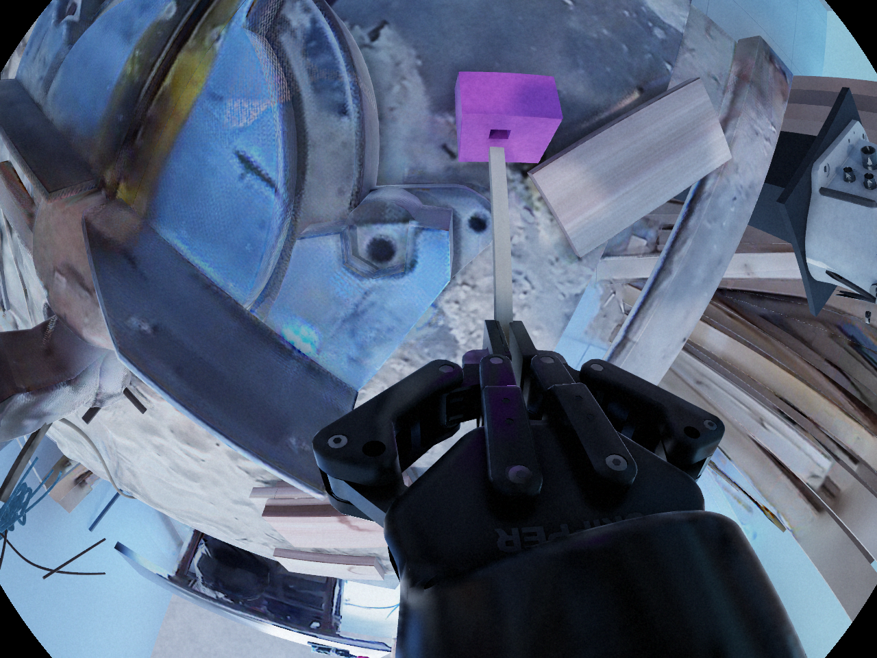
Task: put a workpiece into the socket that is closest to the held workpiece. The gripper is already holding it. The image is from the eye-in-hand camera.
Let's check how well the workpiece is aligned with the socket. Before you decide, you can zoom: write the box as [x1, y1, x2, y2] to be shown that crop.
[440, 110, 540, 210]
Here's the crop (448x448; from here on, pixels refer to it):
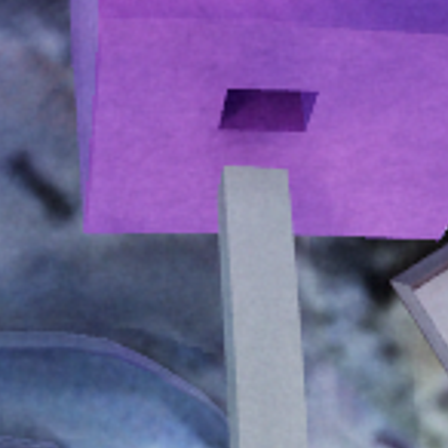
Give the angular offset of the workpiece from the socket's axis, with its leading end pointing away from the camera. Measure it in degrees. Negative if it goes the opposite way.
+7
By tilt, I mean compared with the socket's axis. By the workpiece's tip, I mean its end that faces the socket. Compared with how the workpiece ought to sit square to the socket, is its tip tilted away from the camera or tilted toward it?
Away from the camera
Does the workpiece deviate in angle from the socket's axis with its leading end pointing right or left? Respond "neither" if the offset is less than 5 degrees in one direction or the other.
neither
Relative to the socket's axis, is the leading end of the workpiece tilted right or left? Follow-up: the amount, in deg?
Right, 1 degree
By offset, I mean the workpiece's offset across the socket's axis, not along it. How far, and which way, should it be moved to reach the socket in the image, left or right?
2.9 mm right
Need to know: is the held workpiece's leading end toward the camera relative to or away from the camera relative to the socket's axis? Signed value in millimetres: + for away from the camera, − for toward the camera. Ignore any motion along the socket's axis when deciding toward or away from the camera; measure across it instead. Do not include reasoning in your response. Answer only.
+6.3
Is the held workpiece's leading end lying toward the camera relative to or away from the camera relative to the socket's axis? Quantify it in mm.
Away, 6.3 mm
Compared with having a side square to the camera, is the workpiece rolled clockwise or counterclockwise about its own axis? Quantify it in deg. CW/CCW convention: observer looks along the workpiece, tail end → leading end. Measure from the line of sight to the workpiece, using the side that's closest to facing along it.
Clockwise, 11 degrees
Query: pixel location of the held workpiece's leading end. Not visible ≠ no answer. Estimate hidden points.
(251, 182)
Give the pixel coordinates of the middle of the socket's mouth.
(267, 110)
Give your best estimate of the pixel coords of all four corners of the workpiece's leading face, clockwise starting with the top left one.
(223, 165), (287, 169), (278, 200), (216, 196)
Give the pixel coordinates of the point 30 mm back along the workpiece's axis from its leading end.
(264, 385)
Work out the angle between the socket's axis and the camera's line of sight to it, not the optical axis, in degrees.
59 degrees
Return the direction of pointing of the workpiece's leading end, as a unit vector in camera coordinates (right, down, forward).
[0.01, -0.99, 0.11]
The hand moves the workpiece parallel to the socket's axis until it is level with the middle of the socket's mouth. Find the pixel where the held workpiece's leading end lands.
(246, 136)
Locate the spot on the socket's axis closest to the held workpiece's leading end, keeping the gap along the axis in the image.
(272, 157)
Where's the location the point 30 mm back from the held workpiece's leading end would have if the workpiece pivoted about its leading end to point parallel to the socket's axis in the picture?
(270, 396)
